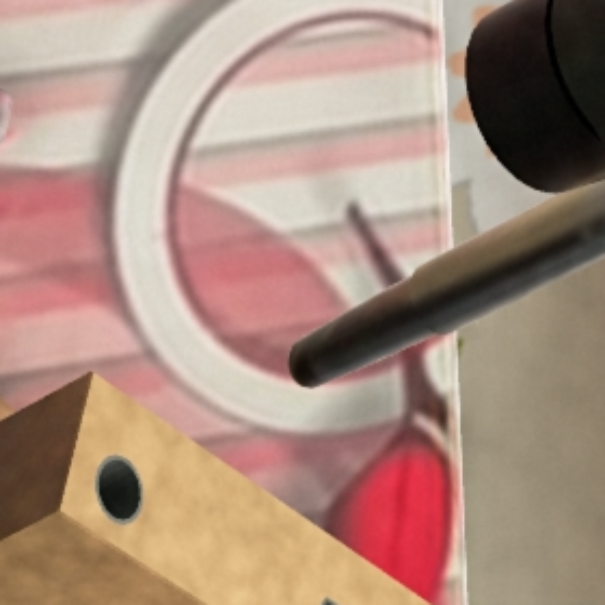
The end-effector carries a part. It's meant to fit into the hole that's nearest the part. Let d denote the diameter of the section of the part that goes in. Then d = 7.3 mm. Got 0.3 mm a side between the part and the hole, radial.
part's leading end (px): (300, 366)
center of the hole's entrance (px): (119, 489)
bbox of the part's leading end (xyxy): [282, 341, 318, 391]
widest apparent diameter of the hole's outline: 60 px
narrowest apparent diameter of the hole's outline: 40 px
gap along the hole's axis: 34.9 mm
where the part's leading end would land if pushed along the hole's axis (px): (117, 462)
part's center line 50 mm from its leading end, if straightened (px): (590, 214)
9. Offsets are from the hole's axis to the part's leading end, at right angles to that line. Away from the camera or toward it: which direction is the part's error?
Away from the camera.
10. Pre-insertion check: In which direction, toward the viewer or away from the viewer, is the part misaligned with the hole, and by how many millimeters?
Away from the viewer, 1.4 mm
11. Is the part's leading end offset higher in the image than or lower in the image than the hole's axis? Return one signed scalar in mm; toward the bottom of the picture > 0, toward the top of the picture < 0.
-3.3
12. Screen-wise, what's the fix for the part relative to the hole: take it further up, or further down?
Take it further down on the screen.
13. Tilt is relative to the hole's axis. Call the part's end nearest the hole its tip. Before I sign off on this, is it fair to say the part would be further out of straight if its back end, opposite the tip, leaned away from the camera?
No
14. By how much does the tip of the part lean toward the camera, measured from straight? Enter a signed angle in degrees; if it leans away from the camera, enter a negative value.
-7°
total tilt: 7°
